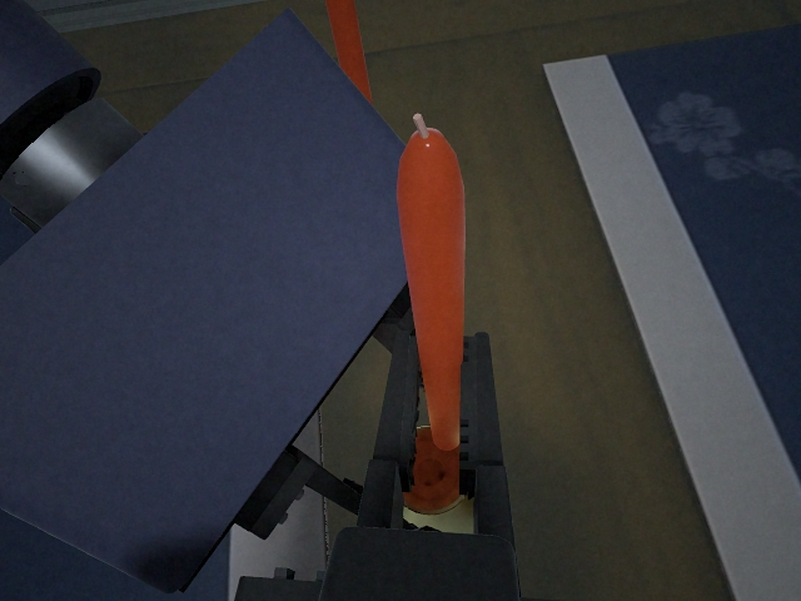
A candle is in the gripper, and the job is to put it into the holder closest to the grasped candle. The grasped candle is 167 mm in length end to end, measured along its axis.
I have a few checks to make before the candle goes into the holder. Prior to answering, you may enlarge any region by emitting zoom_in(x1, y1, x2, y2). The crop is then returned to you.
zoom_in(330, 330, 580, 580)
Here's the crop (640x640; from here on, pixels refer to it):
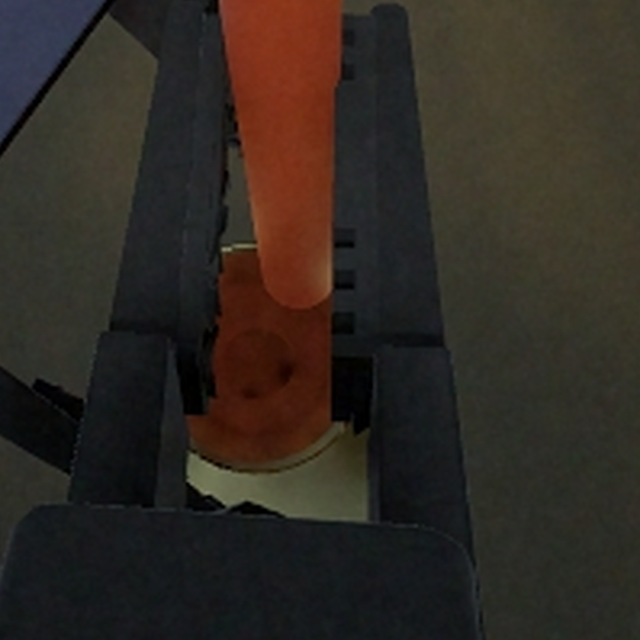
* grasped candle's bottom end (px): (298, 273)
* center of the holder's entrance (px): (254, 352)
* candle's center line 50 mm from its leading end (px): (292, 178)
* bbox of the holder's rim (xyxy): [157, 254, 353, 457]
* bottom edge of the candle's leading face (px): (300, 310)
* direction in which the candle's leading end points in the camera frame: [0.09, 0.47, 0.88]
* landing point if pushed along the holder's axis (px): (298, 276)
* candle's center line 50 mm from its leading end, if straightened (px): (294, 182)

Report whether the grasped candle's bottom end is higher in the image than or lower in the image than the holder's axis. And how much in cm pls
higher, 1.2 cm

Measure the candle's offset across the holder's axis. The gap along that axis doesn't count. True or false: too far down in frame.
False

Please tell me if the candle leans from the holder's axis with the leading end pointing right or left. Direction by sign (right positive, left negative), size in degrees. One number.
0

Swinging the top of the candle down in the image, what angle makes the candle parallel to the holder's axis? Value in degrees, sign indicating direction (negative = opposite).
+1
